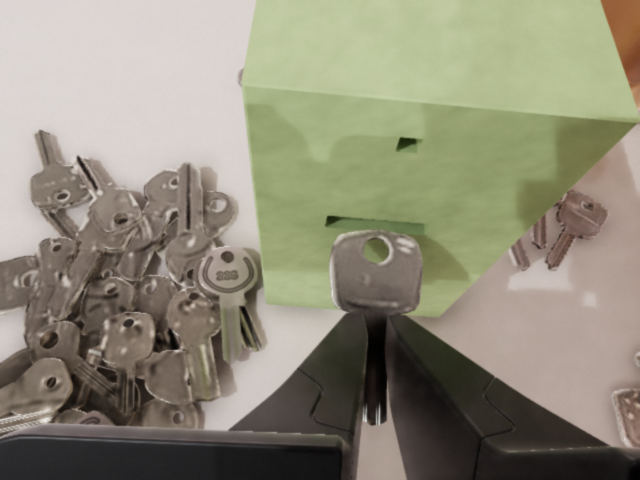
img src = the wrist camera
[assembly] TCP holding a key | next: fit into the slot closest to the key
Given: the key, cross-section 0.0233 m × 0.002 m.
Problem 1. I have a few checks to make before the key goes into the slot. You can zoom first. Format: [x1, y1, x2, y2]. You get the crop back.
[180, 140, 520, 480]
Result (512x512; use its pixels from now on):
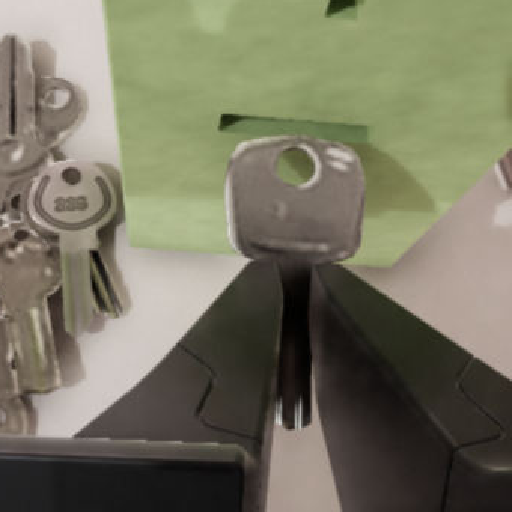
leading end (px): (295, 135)
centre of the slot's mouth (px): (297, 129)
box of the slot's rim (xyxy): [218, 113, 380, 143]
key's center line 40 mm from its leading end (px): (292, 383)
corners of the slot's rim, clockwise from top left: (221, 113), (380, 127), (370, 143), (218, 131)
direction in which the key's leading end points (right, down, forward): [0.04, -0.98, 0.19]
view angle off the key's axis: 77°
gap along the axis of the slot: 4 mm
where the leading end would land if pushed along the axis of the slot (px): (295, 116)
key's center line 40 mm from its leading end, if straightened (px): (295, 383)
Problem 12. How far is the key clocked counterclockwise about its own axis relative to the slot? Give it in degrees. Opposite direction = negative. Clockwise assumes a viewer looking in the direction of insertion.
+1
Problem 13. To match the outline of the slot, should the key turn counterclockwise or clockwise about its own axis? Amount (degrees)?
clockwise, 1°
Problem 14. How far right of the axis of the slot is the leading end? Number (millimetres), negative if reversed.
0
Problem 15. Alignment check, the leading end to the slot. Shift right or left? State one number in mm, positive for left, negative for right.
0
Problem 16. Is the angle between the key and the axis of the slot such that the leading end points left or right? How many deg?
right, 1°
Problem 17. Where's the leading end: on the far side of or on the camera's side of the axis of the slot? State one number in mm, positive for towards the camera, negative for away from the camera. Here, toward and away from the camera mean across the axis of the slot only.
+4
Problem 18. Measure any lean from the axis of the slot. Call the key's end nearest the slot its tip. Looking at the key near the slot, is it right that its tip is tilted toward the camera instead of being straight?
Yes
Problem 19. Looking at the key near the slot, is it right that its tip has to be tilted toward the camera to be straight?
No
